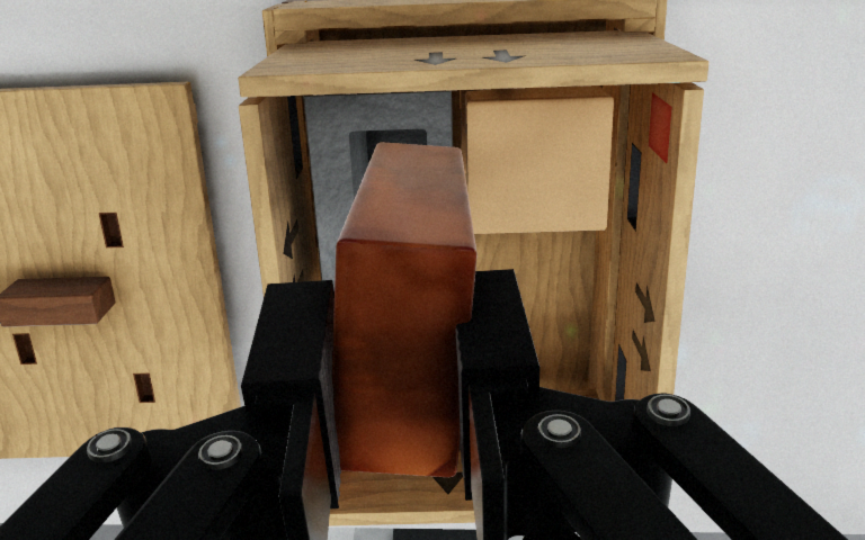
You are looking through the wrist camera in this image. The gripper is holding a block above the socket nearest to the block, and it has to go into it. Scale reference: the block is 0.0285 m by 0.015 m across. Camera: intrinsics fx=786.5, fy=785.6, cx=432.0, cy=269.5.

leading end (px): (414, 222)
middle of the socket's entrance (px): (391, 198)
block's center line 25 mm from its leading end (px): (409, 267)
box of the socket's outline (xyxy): [348, 128, 431, 263]
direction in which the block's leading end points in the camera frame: [0.01, -0.33, 0.94]
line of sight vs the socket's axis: 18°
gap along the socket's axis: 2.50 cm
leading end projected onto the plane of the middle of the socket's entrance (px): (417, 182)
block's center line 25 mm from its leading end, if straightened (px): (409, 276)
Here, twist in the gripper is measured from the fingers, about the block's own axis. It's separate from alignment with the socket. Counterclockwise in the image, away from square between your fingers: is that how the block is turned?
No
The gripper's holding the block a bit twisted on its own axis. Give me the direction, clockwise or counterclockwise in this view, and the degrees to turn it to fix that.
Counterclockwise, 7°
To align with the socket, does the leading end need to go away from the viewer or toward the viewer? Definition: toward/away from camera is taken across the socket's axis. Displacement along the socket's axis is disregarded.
away
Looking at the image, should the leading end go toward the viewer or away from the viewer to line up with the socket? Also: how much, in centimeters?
0.44 cm away
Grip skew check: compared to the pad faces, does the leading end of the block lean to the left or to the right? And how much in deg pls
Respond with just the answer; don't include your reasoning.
2° right
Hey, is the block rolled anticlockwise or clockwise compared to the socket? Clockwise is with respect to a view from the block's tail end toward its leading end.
clockwise
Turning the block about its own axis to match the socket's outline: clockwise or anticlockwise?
anticlockwise
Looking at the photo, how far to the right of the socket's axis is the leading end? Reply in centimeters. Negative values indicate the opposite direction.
0.50
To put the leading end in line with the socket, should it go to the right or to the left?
left
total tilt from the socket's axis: 4°
